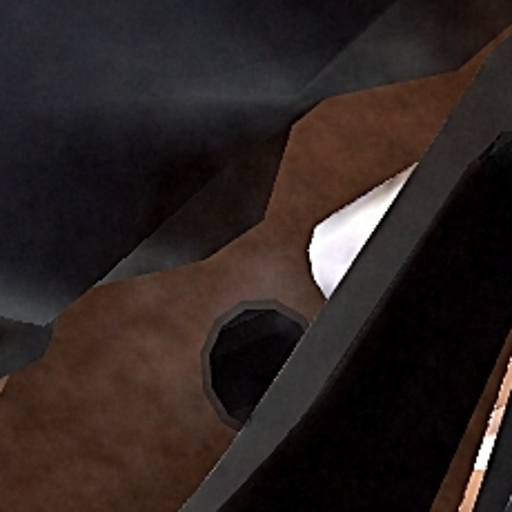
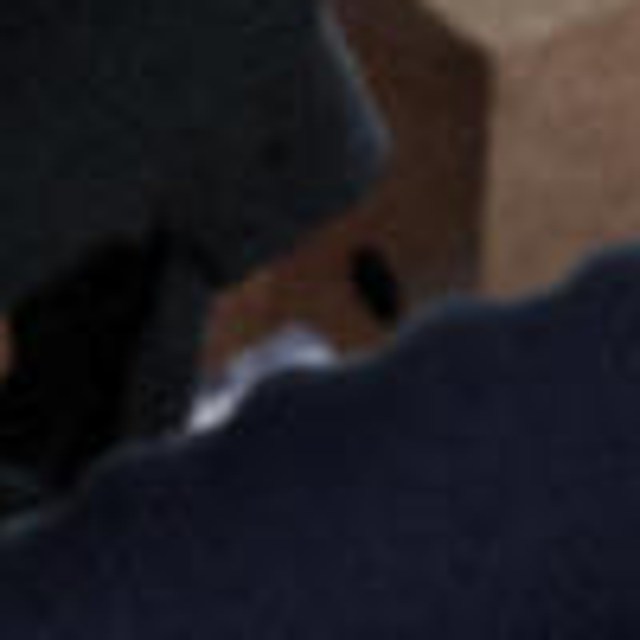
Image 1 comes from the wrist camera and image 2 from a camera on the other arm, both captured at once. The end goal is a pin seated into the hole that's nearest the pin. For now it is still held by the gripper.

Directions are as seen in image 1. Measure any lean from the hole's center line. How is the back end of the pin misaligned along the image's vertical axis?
Tilted up
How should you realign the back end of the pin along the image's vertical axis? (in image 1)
Tilt it down
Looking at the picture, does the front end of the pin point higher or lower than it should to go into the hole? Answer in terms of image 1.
lower
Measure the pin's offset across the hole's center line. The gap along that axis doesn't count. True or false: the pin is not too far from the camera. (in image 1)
False
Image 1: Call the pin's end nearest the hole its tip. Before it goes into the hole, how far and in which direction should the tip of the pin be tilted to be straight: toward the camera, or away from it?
14° away from the camera
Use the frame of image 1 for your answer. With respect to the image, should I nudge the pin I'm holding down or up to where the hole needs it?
down
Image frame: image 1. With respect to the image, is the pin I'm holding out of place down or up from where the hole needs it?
up
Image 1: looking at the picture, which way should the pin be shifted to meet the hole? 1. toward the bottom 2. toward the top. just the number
1
